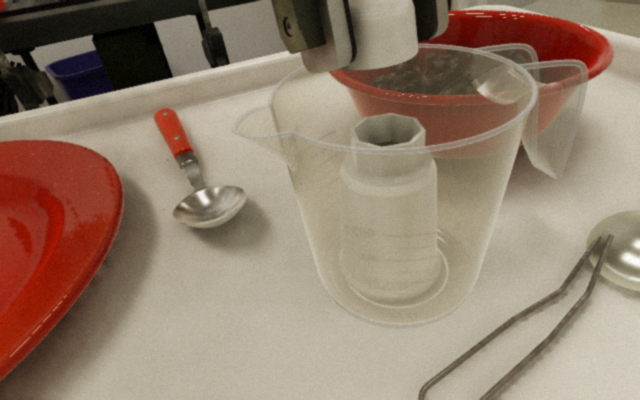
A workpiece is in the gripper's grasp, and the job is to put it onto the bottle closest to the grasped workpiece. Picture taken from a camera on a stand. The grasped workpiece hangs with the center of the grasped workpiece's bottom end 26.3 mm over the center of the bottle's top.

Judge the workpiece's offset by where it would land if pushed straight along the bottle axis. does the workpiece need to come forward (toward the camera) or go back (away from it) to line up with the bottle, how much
forward, 3.7 mm
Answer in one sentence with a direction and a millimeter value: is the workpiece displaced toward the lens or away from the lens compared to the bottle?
It is displaced 3.7 mm away from the lens.
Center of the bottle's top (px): (386, 129)
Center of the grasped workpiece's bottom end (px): (367, 52)
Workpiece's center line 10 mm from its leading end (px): (365, 19)
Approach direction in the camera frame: [0.11, 0.79, 0.60]
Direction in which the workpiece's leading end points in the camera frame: [0.11, 0.80, 0.60]
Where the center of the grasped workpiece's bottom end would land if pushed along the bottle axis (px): (370, 125)
